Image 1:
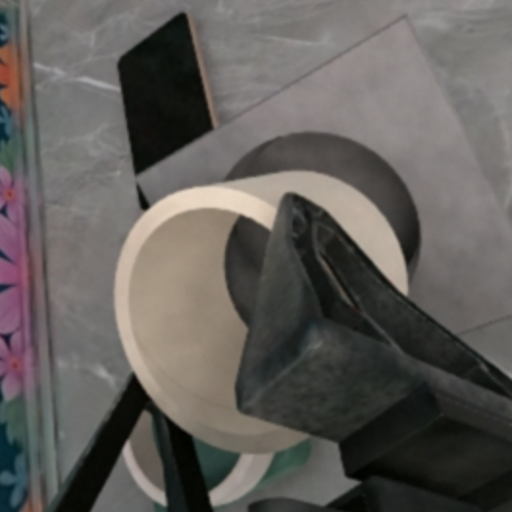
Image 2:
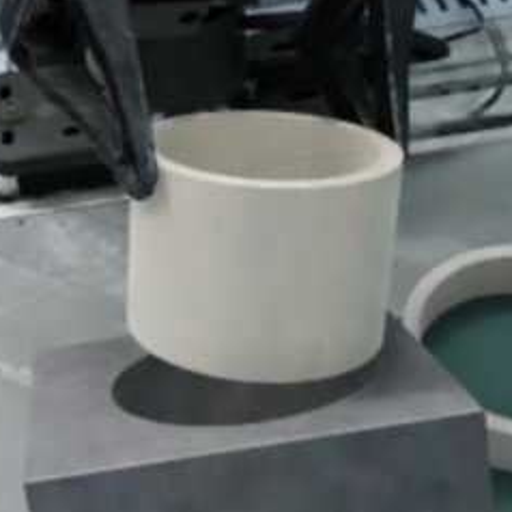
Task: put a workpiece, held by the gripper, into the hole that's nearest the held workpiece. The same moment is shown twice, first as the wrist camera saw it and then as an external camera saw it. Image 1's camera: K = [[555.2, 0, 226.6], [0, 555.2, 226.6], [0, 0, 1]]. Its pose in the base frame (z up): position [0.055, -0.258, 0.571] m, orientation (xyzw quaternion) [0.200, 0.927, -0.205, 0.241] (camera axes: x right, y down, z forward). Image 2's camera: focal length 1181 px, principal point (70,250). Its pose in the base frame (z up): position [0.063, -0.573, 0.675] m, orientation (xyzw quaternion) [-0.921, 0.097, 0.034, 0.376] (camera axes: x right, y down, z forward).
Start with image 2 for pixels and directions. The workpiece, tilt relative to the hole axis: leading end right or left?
left
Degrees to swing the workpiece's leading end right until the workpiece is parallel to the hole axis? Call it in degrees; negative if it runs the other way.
10.5
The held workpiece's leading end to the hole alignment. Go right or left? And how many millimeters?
left, 6 mm
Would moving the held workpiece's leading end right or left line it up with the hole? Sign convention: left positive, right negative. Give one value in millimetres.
6
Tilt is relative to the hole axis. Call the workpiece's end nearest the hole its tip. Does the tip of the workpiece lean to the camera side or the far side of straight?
It leans to the far side, by 7.5°.
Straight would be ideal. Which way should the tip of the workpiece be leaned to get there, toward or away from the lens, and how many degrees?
Toward the lens, 7.5°
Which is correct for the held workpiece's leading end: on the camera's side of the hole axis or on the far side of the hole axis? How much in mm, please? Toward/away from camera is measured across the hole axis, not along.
far side, 11 mm
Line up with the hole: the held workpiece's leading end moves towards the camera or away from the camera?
towards
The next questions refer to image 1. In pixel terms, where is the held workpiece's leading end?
(300,276)
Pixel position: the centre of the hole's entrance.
(309,238)
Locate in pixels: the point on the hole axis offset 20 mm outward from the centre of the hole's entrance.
(298,251)
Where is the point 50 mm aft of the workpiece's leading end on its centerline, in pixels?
(232,314)
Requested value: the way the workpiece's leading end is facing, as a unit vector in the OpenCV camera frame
[0.52, -0.16, 0.84]
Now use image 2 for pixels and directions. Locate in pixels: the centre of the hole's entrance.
(242,372)
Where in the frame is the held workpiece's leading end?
(253,323)
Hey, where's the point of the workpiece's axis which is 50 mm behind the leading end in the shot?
(263,172)
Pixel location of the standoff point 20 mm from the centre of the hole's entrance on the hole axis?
(233,311)
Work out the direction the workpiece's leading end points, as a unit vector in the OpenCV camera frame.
[-0.01, 0.93, 0.37]
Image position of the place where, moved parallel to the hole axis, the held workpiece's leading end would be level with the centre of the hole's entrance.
(258,359)
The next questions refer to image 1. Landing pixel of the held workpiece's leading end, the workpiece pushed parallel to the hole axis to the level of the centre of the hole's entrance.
(306,266)
